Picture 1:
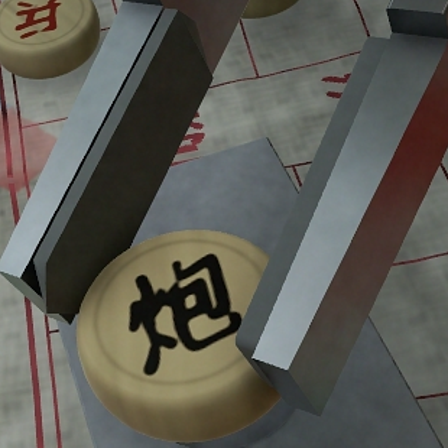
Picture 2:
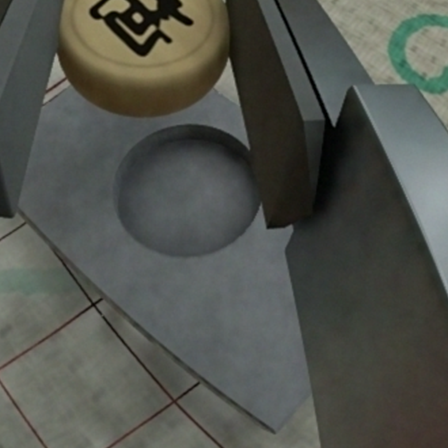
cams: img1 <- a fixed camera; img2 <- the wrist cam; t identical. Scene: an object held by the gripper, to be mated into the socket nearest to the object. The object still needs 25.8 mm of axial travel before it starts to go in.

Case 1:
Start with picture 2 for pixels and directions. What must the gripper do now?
Swing the object's top 8 deg left, pivoting on its bottom. Shift the object 0.004 m right and 0.013 m closer to the camera. Then push it straight in.
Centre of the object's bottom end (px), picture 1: (196, 356)
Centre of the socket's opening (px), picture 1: (212, 363)
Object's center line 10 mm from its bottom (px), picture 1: (180, 311)
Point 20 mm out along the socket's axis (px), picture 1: (204, 295)
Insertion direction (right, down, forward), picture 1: [0.18, 0.64, 0.75]
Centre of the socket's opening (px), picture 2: (187, 186)
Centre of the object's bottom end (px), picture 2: (142, 56)
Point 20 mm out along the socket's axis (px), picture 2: (179, 133)
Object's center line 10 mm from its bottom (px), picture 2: (143, 15)
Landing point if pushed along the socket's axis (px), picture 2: (159, 136)
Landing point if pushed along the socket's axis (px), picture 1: (208, 441)
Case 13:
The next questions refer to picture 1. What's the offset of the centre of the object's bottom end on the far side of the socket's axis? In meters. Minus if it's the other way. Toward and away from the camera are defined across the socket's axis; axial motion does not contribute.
-0.013
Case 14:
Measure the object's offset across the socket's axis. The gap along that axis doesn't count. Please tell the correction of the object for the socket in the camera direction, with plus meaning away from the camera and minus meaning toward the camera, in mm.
+13 mm
